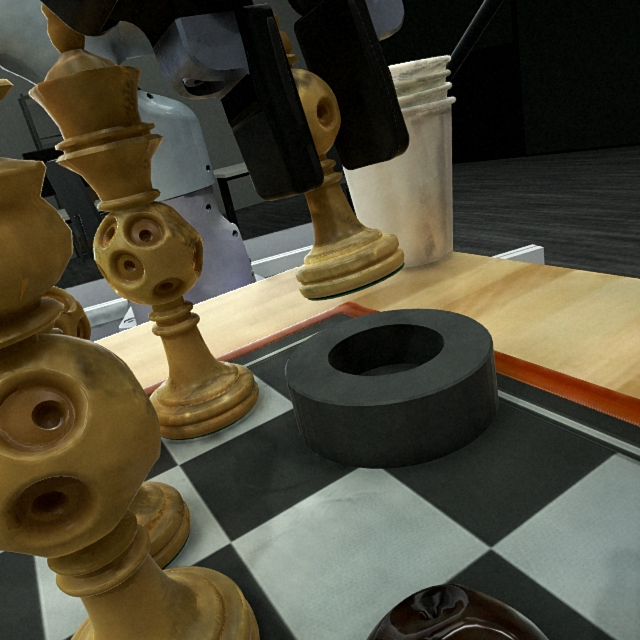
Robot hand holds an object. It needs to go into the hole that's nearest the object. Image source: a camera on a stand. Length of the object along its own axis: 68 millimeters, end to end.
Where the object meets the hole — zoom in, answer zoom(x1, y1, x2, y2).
zoom(210, 90, 570, 450)
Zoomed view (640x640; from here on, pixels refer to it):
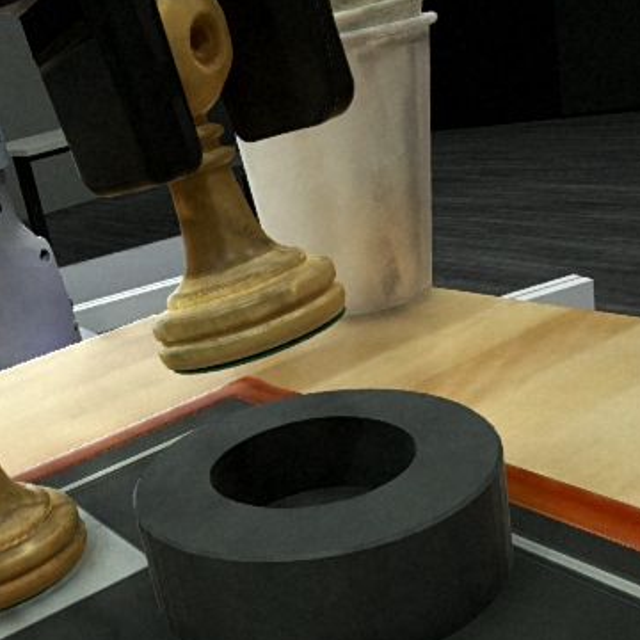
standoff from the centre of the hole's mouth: 22.2 mm
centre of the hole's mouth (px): [311, 459]
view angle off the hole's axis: 65 degrees
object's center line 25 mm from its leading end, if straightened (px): [223, 171]
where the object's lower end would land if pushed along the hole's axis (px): [280, 470]
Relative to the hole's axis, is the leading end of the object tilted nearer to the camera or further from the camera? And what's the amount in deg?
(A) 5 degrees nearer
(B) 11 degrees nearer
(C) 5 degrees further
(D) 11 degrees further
A
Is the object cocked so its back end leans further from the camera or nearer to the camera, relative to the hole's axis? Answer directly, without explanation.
further
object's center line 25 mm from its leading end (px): [198, 177]
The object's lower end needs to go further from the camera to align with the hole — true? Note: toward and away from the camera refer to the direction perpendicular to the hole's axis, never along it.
yes
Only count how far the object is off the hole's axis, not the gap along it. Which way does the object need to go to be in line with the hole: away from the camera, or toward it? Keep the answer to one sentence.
It needs to go away from the camera.
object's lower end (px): [255, 338]
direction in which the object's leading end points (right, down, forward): [0.34, 0.90, 0.26]
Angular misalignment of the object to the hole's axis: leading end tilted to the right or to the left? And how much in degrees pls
right, 8 degrees
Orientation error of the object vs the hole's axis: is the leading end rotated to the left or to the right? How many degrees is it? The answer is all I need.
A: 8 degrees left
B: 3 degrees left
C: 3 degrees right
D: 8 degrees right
D
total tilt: 10 degrees
